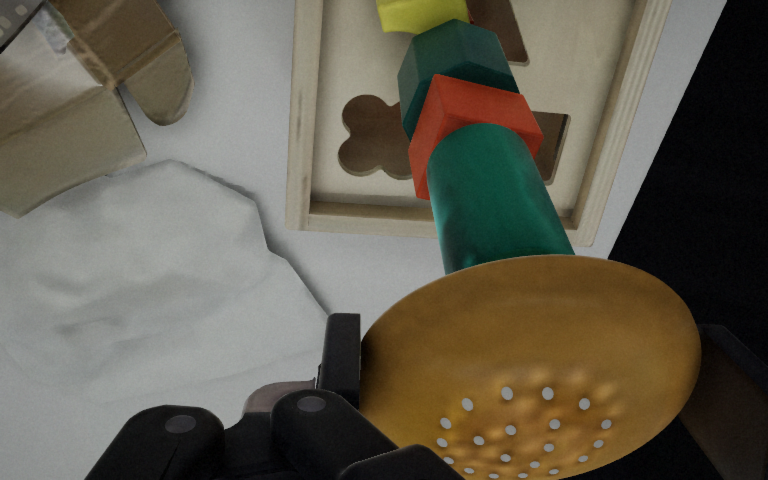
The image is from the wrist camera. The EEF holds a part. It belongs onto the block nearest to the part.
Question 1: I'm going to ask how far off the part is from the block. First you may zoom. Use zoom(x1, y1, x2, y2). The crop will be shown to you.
zoom(290, 10, 760, 480)
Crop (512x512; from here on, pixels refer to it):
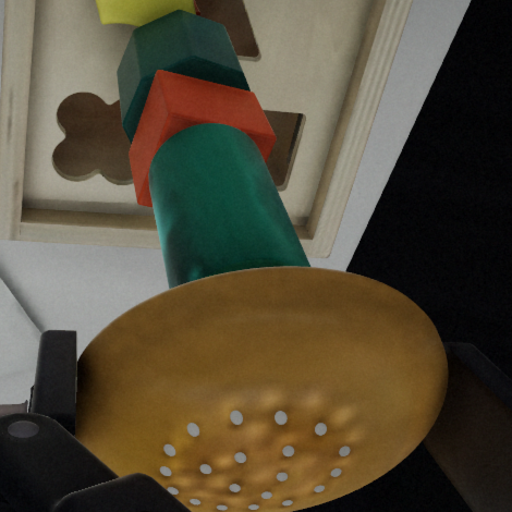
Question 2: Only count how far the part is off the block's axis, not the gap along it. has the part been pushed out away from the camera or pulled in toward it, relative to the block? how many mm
pushed out away from the camera, 2.7 mm
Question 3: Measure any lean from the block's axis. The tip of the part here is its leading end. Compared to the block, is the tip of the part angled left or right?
Right.
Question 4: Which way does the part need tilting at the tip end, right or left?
Left
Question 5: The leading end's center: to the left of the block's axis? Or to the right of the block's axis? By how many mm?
left, 4.1 mm
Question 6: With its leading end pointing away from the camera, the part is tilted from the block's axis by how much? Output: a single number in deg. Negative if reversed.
-12
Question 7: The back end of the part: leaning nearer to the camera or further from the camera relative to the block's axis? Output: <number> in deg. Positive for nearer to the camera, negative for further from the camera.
-12
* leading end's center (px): x=249, y=383
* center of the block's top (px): x=251, y=318
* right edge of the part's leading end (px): x=437, y=343
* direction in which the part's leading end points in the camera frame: [-0.05, -0.74, 0.68]
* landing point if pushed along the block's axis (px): x=235, y=333
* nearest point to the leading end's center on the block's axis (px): x=267, y=368
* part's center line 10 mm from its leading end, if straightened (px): x=260, y=421
